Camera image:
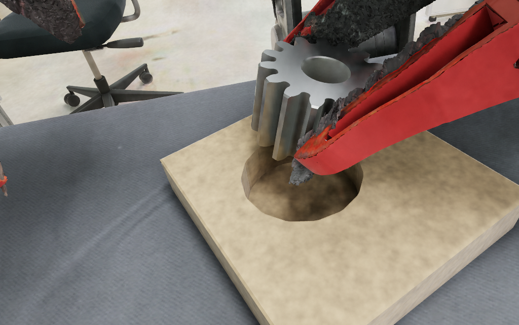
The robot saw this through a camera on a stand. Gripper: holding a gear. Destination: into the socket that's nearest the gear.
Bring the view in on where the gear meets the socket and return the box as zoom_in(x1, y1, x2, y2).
zoom_in(220, 20, 450, 250)
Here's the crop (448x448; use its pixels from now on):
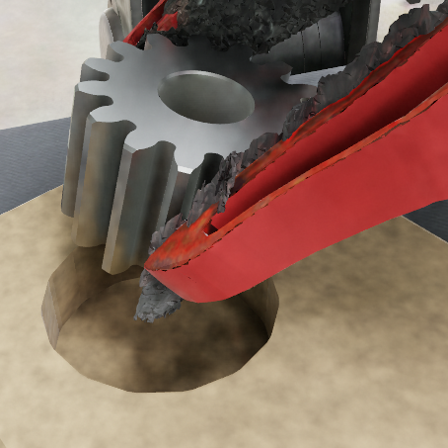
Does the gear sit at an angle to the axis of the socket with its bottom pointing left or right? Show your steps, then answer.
Bottom at (174, 216)
20 mm back along its center line: (198, 123)
If it were straight, that would be at (171, 123)
The difference has a component of 27.8 px right
At about 6.13 px/mm, that's 27.8 / 6.13 = 4.5 mm
Its back end leans asin(4.5 / 20) = 13° that way, so its bottom points left
Final answer: Left
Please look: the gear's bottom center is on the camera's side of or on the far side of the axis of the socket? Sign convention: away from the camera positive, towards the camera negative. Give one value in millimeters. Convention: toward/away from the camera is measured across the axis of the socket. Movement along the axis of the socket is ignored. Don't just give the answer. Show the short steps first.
Bottom at (174, 216), socket at (157, 297)
Gap along the axis ≈ 8.8 mm
Pushed straight in, it lands at (176, 251)
Its miss has a component of 45.3 px away from the camera
Scale that way ≈ 3.75 px/mm
Offset = 45.3 / 3.75 = 12.1 mm
Final answer: 12.1
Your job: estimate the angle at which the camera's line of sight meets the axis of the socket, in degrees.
44°
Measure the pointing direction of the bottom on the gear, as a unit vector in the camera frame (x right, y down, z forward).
[-0.10, 0.70, 0.71]
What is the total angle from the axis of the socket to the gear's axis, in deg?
13°
